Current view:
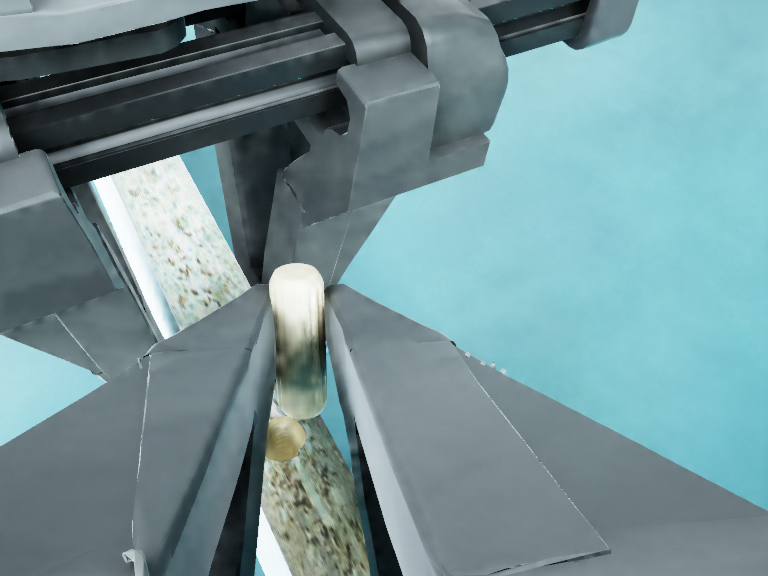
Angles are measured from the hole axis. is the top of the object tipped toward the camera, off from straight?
no

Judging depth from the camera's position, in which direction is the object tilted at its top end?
Away from the camera's position

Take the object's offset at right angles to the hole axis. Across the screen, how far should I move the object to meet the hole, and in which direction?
3.7 mm to the left

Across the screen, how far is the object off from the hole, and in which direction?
3.7 mm to the right
